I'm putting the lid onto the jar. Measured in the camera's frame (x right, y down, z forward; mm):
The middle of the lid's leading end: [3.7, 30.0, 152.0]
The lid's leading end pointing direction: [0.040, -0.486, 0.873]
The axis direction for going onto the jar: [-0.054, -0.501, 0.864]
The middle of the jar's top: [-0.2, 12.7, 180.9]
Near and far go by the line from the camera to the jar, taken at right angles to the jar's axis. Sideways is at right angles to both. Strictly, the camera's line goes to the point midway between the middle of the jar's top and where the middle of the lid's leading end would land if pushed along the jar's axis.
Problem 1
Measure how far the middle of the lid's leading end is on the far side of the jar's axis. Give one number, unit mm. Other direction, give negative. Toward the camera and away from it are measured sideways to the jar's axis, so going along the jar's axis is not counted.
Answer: 0.6
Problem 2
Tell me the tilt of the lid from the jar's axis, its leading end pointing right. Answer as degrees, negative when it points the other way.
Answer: 5
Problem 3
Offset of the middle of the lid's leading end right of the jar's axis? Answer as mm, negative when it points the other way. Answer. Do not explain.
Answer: 2.0
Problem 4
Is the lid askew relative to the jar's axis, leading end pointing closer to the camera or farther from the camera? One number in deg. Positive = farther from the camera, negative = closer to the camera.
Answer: 2
